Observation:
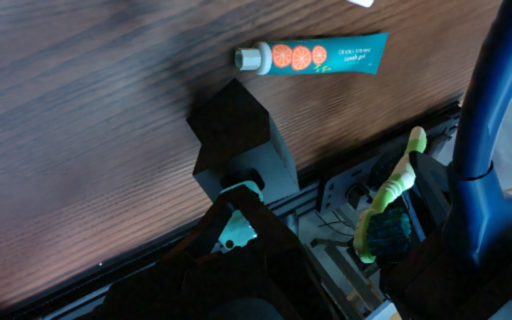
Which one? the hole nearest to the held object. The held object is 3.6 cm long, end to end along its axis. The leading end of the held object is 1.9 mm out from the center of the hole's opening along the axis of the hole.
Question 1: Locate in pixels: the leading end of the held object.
(241, 192)

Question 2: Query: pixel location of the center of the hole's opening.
(242, 184)

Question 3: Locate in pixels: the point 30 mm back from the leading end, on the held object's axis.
(239, 229)

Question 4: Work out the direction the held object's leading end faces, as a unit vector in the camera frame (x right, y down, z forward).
[0.00, -0.52, 0.86]

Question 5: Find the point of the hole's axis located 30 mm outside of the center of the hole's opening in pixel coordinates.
(240, 219)

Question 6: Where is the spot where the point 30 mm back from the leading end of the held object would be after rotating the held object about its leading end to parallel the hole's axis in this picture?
(239, 229)

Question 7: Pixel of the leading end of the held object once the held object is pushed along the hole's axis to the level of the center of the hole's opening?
(242, 191)

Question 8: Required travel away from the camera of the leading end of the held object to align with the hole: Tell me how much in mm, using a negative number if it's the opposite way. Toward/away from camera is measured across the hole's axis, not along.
-4.7

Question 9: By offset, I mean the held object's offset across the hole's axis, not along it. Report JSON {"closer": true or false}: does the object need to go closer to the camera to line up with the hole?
{"closer": true}

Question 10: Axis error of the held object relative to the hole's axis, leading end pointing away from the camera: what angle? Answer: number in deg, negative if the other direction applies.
0

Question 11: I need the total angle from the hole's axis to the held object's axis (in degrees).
1 degree
